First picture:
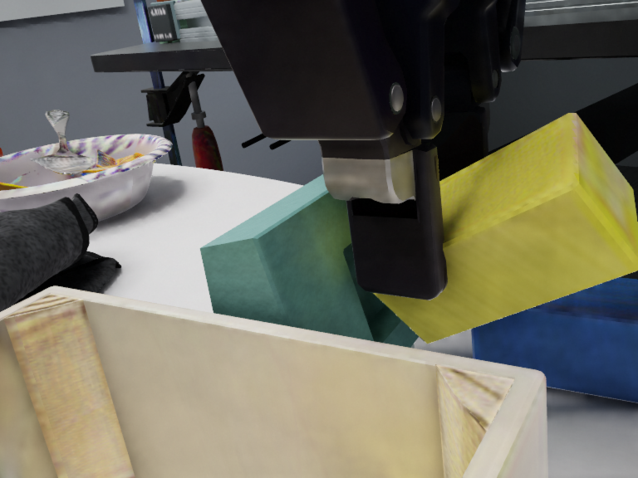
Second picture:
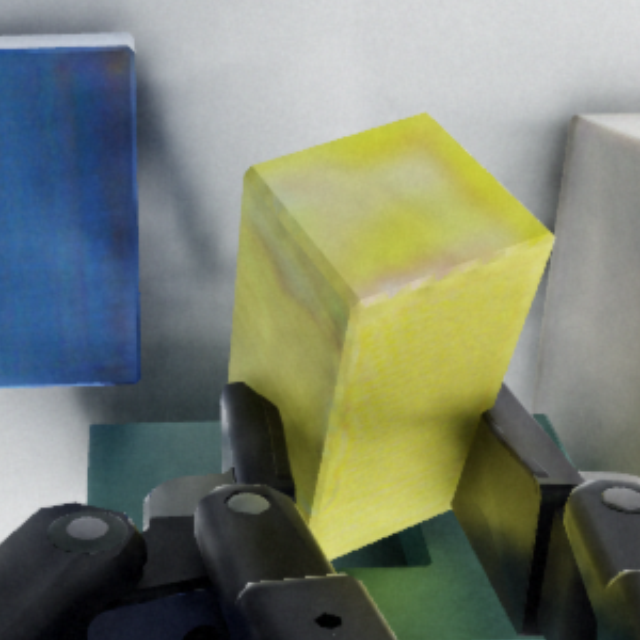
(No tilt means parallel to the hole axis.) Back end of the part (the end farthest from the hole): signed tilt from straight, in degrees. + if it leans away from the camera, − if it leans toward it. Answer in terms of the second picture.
-14.8°
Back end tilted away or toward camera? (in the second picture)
toward
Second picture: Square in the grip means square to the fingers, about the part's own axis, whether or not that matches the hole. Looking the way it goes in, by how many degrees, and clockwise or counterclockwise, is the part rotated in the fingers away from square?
It's rotated 24.3° counterclockwise away from square.
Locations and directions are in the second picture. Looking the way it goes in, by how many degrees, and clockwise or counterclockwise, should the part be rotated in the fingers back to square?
It should be rotated 24.3° clockwise back to square.
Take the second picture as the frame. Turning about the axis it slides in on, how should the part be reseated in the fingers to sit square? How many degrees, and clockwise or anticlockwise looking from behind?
24.3 degrees clockwise
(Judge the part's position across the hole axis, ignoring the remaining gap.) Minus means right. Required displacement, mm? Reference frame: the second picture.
2 mm
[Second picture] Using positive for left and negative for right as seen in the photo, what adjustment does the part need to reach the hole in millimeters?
+2 mm
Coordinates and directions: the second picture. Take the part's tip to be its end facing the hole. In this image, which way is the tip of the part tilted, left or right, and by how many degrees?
Left, 3.0 degrees
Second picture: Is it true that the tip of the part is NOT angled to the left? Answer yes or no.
no
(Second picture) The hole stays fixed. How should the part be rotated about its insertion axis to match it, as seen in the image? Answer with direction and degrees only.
clockwise 22.9 degrees
